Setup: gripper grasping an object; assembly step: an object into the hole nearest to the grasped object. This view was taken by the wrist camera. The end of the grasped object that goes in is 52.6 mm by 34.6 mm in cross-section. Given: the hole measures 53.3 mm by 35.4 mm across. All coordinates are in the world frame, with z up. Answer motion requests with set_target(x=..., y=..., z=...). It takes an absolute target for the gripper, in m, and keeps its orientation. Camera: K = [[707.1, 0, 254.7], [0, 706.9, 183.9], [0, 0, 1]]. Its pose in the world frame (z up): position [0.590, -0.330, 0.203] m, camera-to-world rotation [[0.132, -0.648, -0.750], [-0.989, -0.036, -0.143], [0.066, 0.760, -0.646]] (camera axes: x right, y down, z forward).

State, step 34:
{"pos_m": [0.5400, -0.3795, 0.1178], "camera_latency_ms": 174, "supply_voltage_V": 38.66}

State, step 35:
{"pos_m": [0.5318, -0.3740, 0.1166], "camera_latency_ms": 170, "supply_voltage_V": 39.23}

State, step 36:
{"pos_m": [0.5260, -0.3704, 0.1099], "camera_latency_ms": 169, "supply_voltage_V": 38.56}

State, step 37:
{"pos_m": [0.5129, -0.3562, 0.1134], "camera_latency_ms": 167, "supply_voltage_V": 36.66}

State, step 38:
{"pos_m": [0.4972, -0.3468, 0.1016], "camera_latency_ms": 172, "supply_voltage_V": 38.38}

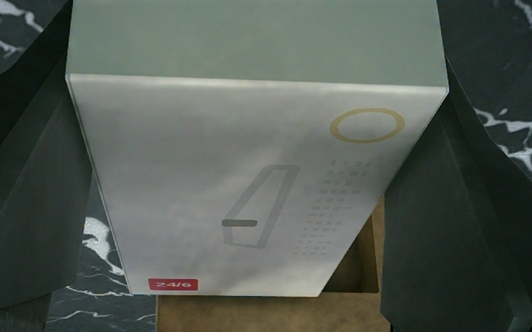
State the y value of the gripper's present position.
-0.3468
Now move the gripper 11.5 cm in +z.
set_target(x=0.4972, y=-0.3468, z=0.2166)
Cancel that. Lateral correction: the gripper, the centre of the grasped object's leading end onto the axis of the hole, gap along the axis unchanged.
set_target(x=0.4980, y=-0.3653, z=0.0990)
